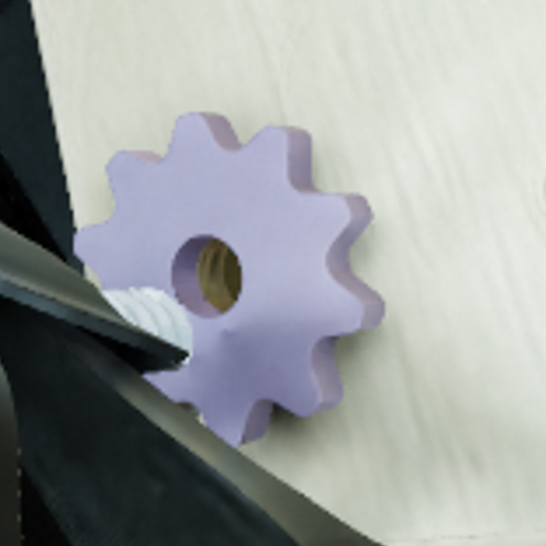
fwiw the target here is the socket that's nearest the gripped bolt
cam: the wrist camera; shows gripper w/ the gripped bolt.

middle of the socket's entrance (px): (205, 276)
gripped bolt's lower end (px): (167, 333)
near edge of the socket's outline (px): (241, 270)
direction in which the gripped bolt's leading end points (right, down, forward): [0.68, 0.08, 0.73]
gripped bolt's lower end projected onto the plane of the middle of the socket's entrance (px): (238, 320)
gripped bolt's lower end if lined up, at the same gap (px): (133, 285)
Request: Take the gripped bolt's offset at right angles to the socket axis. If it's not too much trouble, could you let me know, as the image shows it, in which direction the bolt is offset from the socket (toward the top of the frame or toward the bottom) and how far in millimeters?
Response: Toward the bottom of the frame, 8 mm
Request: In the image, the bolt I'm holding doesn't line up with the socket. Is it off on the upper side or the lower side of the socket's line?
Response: lower
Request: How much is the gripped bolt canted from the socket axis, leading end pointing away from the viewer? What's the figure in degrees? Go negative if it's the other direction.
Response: -3
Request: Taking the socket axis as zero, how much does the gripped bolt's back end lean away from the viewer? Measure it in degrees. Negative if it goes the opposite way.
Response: 3
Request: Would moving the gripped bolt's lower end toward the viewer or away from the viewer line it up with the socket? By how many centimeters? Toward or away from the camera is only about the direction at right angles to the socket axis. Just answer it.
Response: 0.5 cm away
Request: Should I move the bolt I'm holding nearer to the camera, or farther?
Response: I should move it farther.
